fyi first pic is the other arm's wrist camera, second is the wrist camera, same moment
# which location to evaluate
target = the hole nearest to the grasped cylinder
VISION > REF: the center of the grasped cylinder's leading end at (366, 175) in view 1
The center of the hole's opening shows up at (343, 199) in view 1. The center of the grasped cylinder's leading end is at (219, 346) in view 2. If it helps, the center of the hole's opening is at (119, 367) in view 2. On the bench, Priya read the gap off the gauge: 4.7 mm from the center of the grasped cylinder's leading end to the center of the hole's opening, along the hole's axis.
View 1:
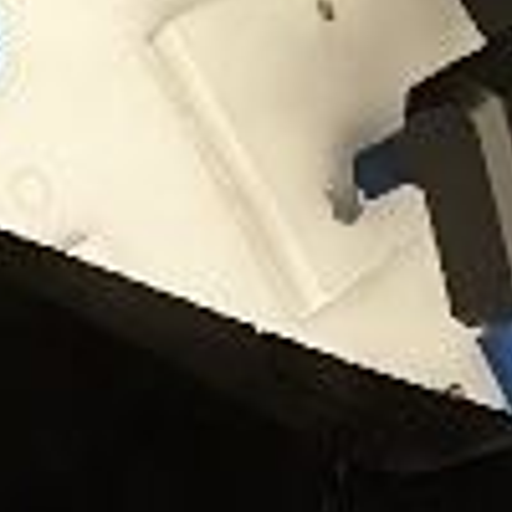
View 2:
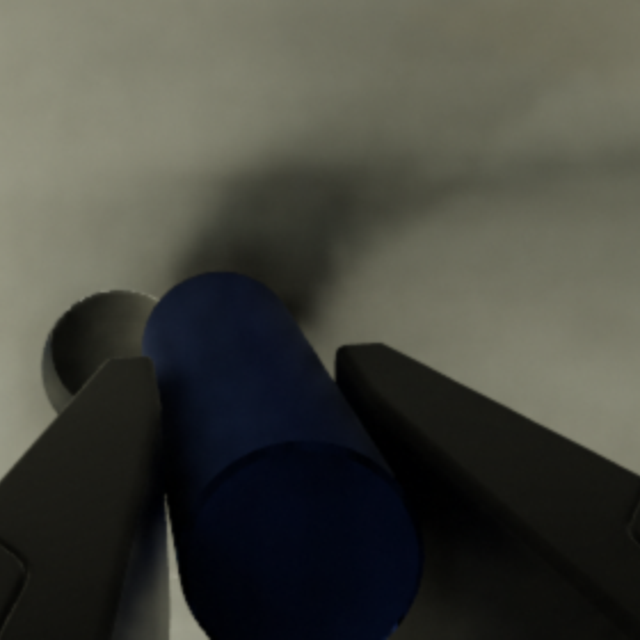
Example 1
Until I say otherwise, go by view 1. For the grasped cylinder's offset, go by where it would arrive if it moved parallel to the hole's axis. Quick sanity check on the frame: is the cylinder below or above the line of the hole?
Above

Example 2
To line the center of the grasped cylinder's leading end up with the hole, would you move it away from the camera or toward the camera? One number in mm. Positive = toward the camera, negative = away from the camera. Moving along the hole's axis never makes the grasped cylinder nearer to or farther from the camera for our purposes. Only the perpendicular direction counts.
10.9

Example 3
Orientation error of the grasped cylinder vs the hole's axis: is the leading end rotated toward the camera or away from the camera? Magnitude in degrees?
1.5 degrees toward

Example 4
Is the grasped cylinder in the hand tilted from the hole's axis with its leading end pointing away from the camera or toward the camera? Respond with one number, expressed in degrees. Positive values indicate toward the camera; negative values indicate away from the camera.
1.5

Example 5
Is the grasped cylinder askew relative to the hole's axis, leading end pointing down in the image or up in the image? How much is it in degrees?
7.1 degrees up
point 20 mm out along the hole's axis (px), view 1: (380, 172)
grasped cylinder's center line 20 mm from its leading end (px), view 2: (244, 411)
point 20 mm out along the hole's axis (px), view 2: (117, 407)
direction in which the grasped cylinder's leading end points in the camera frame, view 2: [-0.02, -0.13, 0.99]
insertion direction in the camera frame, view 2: [0.02, -0.01, 1.00]
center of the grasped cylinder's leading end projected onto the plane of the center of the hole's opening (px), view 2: (215, 338)
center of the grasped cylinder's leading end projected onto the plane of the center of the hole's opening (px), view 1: (358, 182)
